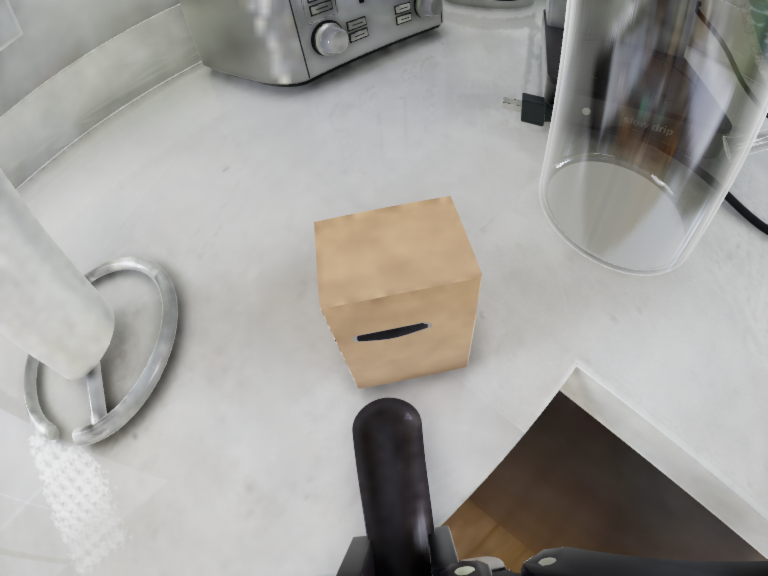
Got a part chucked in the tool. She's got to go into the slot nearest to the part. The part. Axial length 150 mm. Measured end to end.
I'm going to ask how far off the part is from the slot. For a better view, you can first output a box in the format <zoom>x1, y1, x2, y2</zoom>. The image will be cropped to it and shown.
<zoom>170, 220, 520, 570</zoom>
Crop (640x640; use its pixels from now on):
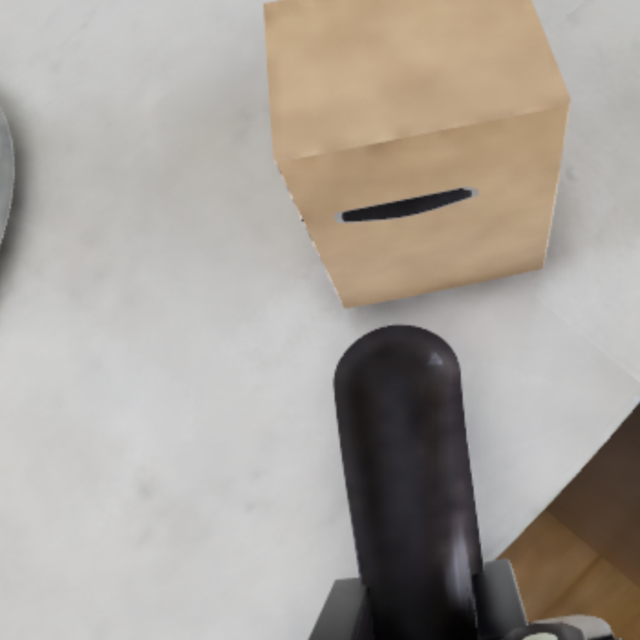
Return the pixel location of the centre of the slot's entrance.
(407, 207)
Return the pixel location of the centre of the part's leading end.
(389, 327)
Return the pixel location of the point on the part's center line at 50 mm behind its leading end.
(427, 571)
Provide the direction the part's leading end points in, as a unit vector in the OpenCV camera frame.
[-0.13, -0.75, 0.65]
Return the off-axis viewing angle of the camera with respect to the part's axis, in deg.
66°
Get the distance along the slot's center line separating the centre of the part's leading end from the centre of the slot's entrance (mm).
18.7 mm
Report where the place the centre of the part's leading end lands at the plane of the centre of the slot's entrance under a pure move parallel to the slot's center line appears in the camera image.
(376, 247)
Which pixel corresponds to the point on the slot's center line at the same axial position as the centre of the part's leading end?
(424, 293)
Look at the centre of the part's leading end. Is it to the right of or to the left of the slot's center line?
Left
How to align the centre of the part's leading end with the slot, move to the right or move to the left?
Right
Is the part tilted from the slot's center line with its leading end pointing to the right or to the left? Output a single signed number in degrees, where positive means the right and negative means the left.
1
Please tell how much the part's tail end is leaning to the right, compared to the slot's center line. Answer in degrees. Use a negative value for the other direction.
-1
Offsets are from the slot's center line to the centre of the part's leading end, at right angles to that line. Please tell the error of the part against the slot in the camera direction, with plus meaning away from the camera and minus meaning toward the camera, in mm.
+15.1 mm
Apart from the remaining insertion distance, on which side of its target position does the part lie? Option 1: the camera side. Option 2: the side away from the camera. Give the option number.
2
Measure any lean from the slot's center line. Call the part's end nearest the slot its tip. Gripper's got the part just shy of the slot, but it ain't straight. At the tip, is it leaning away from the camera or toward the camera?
Away
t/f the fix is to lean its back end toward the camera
false
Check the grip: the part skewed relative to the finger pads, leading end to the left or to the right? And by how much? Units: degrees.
Left, 2°
